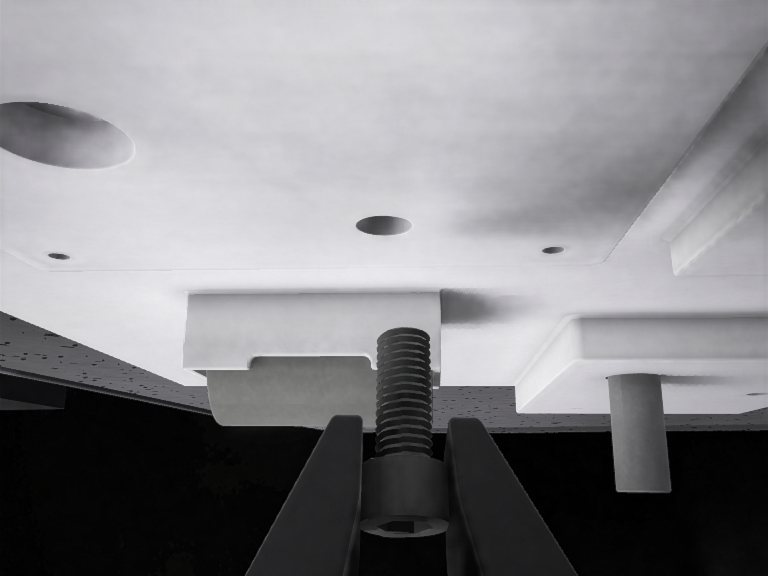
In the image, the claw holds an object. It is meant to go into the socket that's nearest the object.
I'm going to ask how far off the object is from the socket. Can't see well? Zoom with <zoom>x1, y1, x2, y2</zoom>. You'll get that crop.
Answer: <zoom>180, 90, 630, 540</zoom>
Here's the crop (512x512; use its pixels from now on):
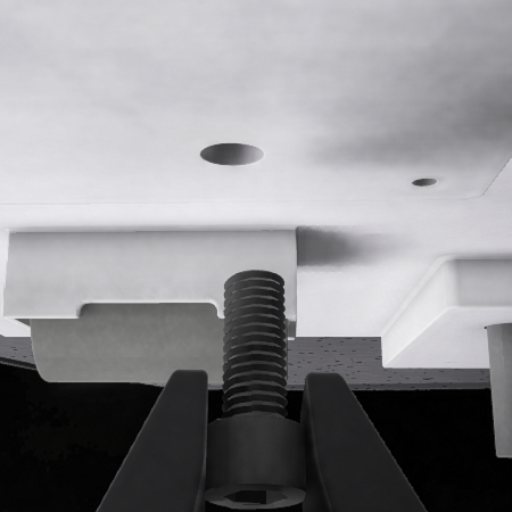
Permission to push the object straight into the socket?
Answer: Not yet. Swing the object's rear end 16° away from the camera, pivoting on its leading end. Shift the object 3.1 mm left. Then push it straight in.
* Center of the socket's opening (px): (232, 155)
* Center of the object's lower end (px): (254, 282)
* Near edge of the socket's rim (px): (231, 143)
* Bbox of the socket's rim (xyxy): [200, 144, 263, 166]
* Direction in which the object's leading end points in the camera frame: [0.01, -0.86, 0.52]
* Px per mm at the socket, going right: 7.1
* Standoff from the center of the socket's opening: 18.4 mm
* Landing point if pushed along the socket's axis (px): (254, 154)
